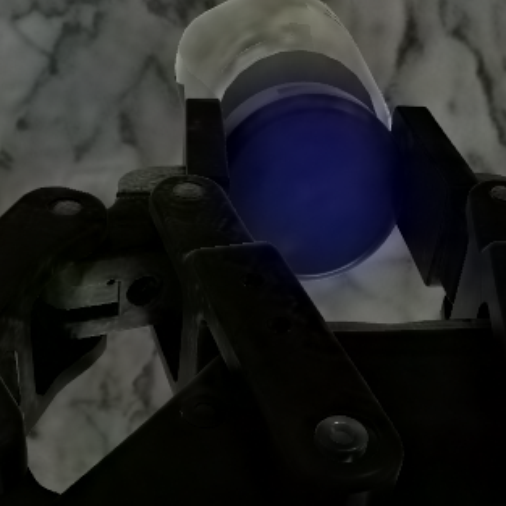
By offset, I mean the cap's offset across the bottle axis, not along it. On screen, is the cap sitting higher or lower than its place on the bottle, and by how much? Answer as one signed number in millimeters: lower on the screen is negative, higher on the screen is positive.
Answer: -8 mm
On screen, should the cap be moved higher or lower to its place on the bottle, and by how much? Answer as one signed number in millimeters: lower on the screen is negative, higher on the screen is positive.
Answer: +8 mm
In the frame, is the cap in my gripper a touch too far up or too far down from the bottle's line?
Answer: down
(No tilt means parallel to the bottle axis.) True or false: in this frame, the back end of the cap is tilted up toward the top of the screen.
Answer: False
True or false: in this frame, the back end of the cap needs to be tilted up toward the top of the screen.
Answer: True
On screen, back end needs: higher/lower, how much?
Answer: Higher, 6.5°
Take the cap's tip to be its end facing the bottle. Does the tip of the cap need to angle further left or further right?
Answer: Further right
